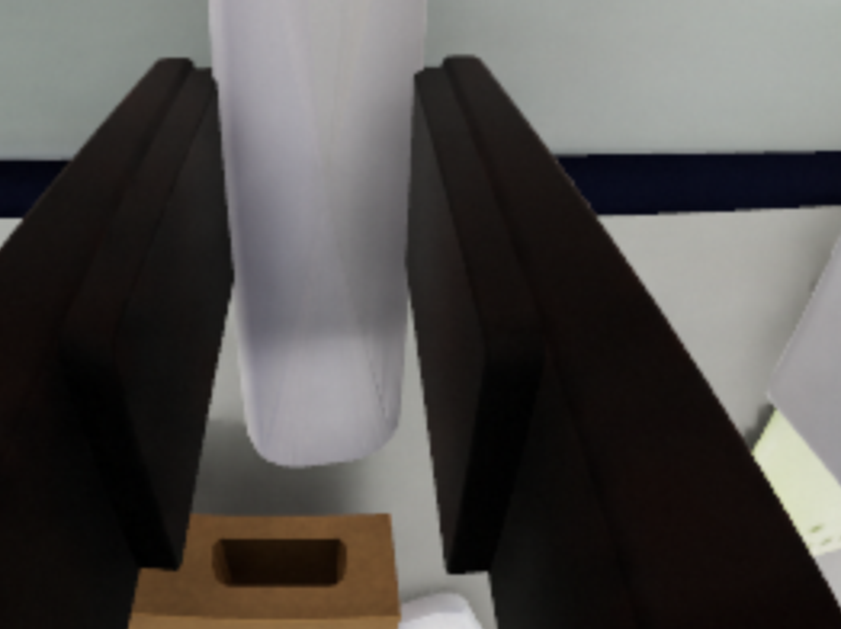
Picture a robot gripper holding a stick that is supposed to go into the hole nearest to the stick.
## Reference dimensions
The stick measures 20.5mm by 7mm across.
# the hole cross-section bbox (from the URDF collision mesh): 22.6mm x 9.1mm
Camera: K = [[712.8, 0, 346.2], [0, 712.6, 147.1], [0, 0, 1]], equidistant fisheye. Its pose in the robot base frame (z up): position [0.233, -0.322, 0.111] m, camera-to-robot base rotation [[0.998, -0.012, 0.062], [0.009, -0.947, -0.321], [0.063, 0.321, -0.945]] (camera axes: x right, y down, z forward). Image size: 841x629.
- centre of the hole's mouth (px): (279, 562)
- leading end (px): (324, 451)
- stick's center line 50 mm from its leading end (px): (319, 121)
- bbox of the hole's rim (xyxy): [212, 538, 347, 586]
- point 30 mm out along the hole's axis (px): (268, 477)
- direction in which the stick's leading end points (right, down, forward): [-0.01, 0.90, 0.44]
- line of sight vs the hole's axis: 23°
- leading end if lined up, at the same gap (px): (268, 479)
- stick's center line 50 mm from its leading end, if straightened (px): (326, 153)
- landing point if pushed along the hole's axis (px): (324, 539)

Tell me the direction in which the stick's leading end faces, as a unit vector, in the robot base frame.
[0.01, -0.99, -0.13]

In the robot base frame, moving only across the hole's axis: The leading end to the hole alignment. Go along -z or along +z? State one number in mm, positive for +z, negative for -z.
4.3

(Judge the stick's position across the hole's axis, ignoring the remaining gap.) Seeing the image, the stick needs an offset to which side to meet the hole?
The left

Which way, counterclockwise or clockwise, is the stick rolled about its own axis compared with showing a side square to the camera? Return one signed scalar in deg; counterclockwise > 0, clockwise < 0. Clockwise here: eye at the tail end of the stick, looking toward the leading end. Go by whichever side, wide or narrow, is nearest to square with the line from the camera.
8

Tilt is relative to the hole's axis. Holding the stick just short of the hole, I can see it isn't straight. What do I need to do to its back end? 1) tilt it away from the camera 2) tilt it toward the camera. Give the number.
2

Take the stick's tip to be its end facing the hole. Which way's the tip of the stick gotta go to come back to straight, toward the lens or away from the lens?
Away

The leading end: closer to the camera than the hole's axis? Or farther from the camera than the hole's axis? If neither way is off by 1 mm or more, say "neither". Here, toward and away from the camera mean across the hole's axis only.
farther

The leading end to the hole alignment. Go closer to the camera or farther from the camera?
closer

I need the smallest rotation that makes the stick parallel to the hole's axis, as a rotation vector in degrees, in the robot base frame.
[7, 0, -1]

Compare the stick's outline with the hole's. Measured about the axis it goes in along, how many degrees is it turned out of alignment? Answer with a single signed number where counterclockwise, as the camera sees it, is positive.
+7 degrees

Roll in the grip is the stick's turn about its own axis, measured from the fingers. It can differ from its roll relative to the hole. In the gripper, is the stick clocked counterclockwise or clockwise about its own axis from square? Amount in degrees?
counterclockwise, 10°
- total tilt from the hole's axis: 7°
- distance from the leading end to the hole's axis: 8.9 mm
